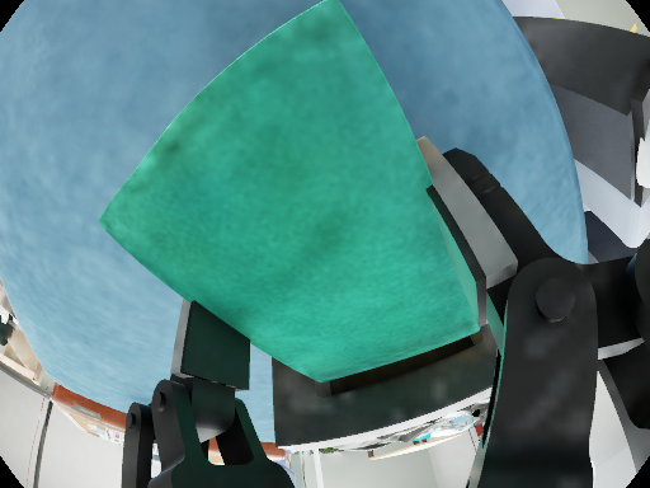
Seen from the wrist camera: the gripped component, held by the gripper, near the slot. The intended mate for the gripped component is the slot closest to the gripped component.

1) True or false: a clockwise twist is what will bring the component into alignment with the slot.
False
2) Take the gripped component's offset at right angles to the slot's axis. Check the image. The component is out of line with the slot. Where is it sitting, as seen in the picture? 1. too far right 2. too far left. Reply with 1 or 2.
1
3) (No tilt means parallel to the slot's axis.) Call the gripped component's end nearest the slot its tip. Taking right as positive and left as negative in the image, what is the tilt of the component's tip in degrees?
9.1°
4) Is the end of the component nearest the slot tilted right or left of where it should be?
right
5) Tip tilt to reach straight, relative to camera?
3.0° away from the camera.
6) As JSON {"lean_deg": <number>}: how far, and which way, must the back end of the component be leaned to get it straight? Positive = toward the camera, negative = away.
{"lean_deg": 3.0}
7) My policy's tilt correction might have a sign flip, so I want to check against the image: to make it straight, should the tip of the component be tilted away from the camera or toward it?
The tip should be tilted away from the camera.
